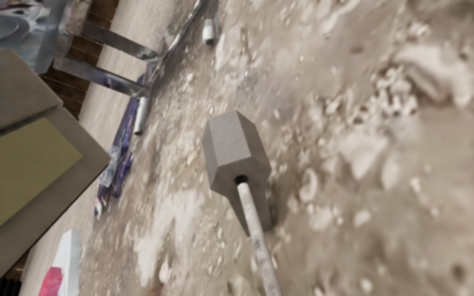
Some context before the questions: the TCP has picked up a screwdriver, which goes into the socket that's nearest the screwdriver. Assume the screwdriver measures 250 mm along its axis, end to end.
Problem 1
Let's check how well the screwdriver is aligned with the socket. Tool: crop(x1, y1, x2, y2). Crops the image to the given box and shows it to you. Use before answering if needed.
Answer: crop(170, 140, 270, 240)
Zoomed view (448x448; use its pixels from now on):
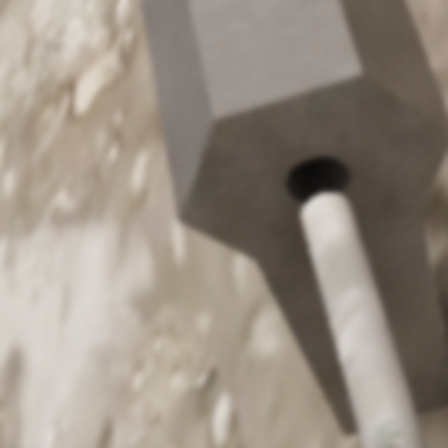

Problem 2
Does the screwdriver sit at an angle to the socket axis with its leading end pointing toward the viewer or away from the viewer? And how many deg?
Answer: away, 6°

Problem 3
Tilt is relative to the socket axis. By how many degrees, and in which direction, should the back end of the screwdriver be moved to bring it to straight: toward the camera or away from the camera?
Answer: 6°, away from the camera
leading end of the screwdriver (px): (326, 212)
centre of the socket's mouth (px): (317, 180)
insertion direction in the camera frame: [-0.19, -0.66, 0.73]
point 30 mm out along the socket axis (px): (357, 325)
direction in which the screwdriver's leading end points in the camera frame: [-0.18, -0.57, 0.80]

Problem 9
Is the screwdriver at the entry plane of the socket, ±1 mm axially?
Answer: no
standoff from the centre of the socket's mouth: 8.5 mm
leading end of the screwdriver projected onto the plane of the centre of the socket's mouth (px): (315, 173)
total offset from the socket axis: 1.7 mm
